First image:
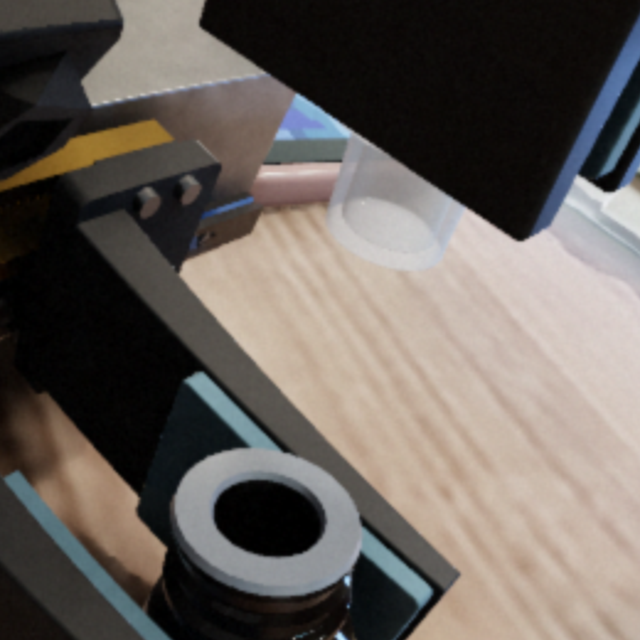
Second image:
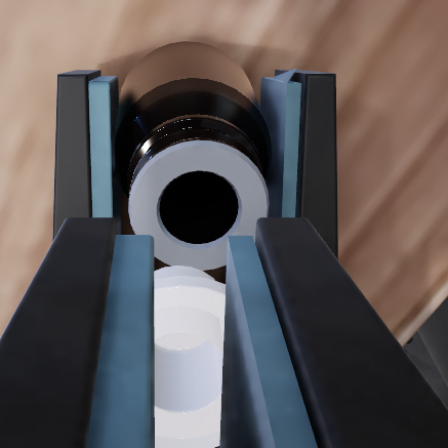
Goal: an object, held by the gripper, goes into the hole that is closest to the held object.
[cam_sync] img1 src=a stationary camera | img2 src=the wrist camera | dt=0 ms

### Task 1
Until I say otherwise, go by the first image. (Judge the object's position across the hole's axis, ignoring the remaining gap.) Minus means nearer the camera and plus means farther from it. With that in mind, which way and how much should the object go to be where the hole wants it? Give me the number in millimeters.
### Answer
-2.0 mm
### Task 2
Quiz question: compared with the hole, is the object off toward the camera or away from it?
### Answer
Away from it
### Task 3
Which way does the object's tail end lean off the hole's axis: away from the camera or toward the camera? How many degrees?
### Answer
2° toward
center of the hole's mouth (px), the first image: [268, 512]
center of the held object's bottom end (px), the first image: [384, 235]
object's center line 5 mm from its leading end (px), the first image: [404, 182]
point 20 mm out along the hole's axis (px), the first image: [302, 343]
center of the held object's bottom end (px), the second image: [178, 310]
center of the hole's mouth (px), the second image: [199, 210]
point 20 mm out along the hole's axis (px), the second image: [208, 282]
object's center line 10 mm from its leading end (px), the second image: [180, 360]
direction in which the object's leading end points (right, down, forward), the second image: [-0.01, -0.44, 0.90]
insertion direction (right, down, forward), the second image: [-0.02, -0.51, 0.86]
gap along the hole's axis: 30.6 mm
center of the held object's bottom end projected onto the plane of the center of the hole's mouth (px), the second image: [170, 192]
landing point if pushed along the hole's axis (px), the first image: [313, 508]
